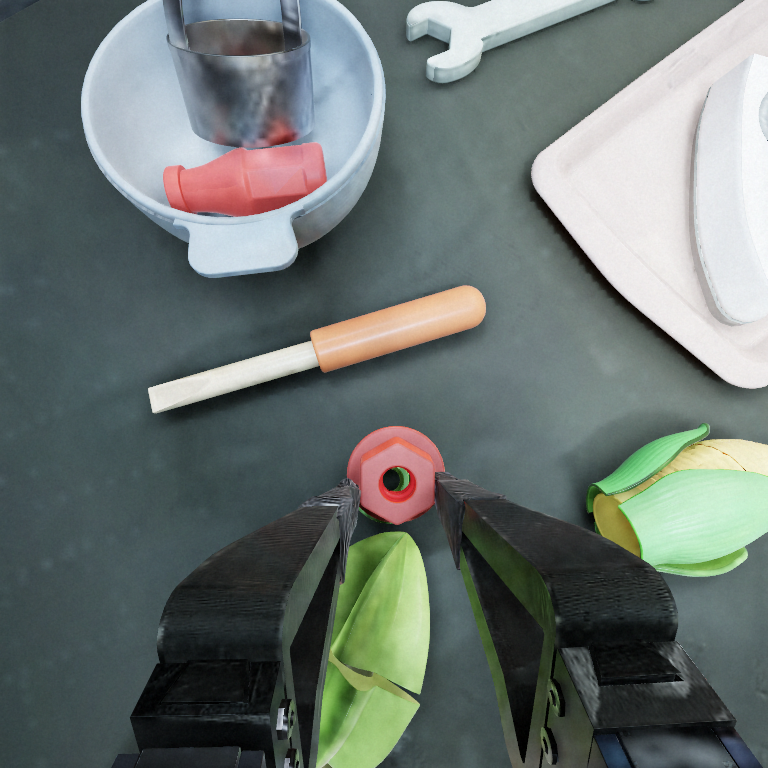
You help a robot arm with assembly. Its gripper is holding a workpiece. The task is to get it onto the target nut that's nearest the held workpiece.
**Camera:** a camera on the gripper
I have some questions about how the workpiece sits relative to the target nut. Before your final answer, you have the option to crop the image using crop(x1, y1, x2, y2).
crop(310, 410, 470, 570)
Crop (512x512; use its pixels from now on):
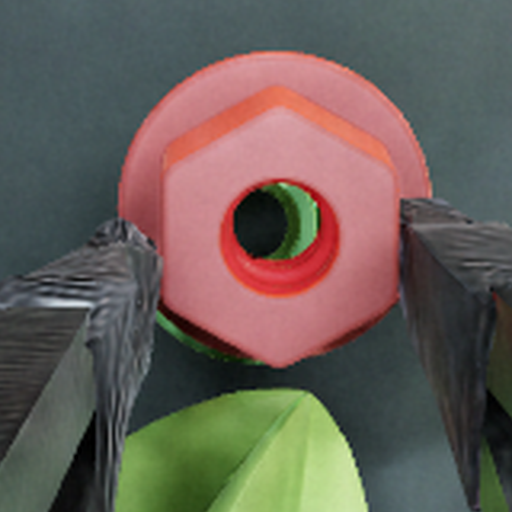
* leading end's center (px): (274, 203)
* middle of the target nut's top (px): (252, 224)
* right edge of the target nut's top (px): (387, 224)
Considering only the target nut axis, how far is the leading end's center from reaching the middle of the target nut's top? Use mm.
Hard to tell when looking along the axis: about 21 to 41 mm. A look from the side would help.
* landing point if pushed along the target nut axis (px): (271, 205)
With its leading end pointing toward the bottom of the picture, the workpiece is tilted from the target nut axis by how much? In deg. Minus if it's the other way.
-16
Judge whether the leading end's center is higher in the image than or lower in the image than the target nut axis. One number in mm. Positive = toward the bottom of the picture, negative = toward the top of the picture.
-2.4
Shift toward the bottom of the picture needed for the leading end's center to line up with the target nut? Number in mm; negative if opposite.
2.4
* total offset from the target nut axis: 3.4 mm
